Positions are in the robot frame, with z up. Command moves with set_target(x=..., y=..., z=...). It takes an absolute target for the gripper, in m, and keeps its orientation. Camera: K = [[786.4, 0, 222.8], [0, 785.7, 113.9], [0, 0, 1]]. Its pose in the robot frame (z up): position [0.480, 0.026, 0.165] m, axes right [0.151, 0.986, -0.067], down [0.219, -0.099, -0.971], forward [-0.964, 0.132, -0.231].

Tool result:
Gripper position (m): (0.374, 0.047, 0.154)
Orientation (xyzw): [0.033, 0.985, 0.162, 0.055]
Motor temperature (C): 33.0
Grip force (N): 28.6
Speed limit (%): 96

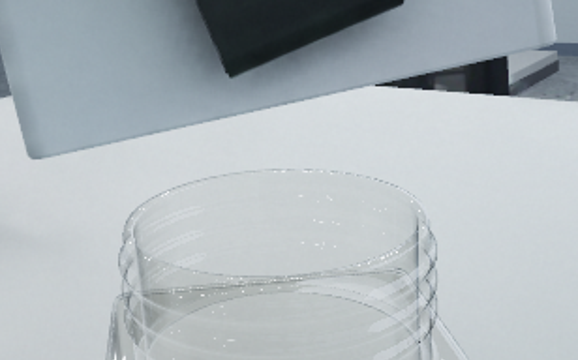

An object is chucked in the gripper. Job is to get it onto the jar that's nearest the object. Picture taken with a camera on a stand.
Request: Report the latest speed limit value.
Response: 96%
